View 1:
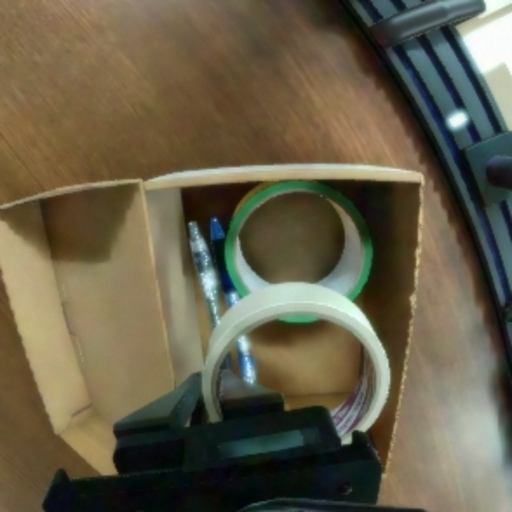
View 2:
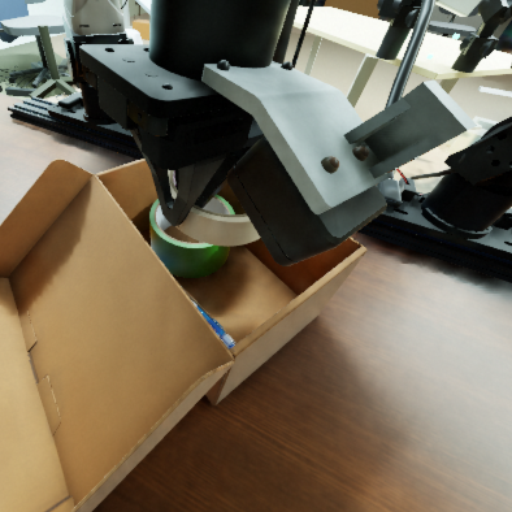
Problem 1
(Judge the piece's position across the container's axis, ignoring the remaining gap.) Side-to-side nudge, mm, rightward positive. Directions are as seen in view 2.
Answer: -2 mm
